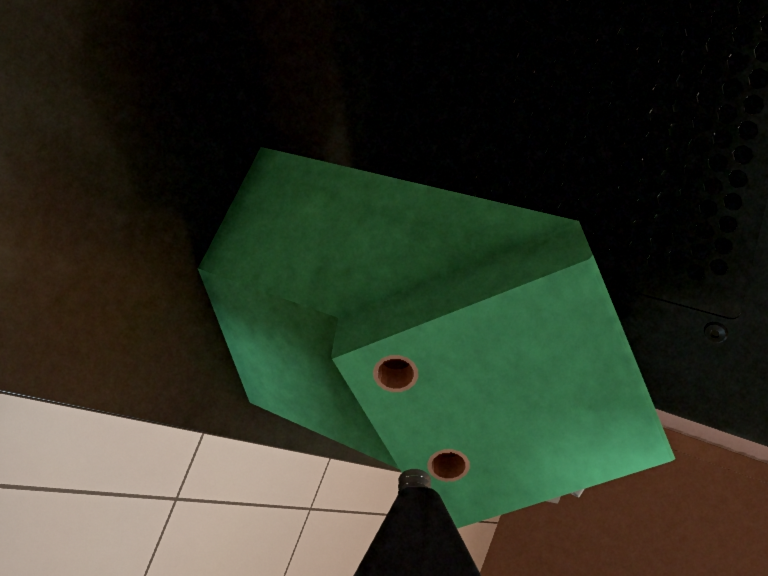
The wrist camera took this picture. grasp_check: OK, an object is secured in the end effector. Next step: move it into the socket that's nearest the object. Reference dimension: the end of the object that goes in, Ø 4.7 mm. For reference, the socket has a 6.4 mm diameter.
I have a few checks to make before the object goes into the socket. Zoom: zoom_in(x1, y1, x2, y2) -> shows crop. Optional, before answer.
zoom_in(320, 330, 550, 560)
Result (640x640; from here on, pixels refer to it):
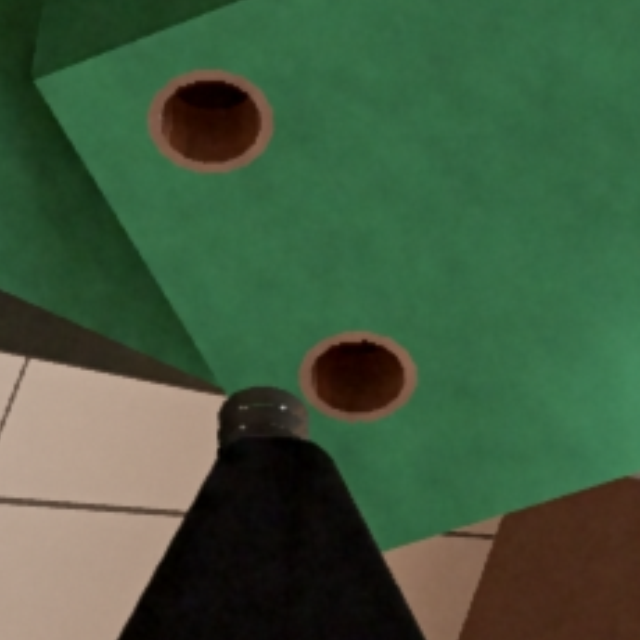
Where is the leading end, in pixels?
(263, 409)
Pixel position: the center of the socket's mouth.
(210, 122)
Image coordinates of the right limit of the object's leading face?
(310, 411)
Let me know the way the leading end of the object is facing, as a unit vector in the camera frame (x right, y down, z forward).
[0.04, -0.54, 0.84]
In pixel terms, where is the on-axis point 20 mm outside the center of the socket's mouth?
(199, 329)
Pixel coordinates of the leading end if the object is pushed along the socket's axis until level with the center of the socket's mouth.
(267, 95)
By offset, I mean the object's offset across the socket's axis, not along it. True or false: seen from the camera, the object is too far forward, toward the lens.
True
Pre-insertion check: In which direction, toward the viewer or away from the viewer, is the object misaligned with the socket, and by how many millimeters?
Toward the viewer, 2.2 mm
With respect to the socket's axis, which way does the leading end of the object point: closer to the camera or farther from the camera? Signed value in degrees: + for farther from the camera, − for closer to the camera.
-4
